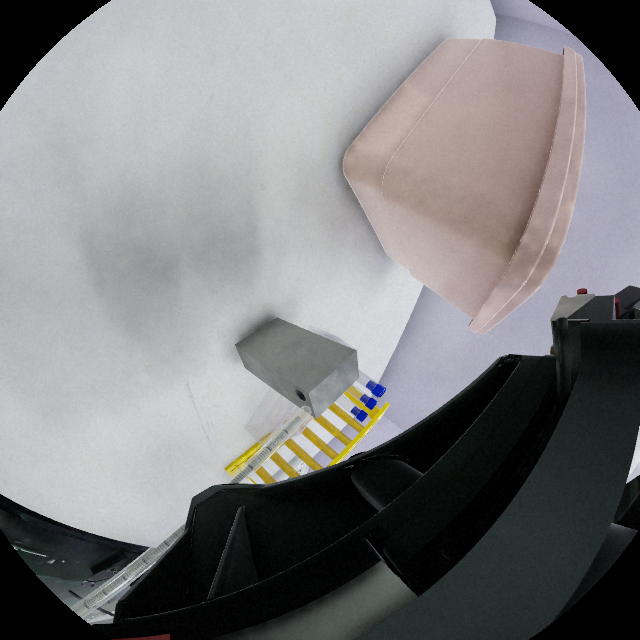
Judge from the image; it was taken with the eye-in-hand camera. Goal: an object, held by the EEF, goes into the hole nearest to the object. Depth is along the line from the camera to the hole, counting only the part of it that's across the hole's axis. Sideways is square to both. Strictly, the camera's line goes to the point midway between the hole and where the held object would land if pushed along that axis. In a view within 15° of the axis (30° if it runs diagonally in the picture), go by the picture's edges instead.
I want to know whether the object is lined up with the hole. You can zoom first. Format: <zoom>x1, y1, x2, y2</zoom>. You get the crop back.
<zoom>250, 360, 350, 460</zoom>
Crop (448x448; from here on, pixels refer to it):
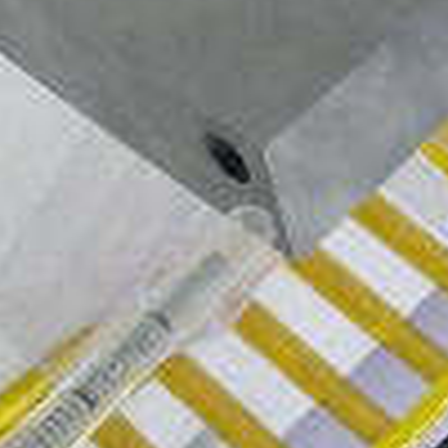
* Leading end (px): x=260, y=217
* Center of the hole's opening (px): x=226, y=157
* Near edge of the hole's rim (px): x=234, y=149
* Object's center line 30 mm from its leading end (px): x=96, y=387
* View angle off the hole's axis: 69°
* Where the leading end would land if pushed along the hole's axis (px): x=287, y=193
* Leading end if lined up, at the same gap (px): x=199, y=180

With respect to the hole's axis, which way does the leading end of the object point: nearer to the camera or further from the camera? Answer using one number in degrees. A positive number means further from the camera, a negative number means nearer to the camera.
14

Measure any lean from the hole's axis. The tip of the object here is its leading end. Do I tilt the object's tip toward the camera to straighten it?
Yes.

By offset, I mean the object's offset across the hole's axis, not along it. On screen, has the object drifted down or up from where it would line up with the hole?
Down

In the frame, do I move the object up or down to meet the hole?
up

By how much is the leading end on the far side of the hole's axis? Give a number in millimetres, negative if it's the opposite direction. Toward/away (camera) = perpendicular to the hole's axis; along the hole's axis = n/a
-7.3

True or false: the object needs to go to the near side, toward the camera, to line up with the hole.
False
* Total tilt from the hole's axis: 14°
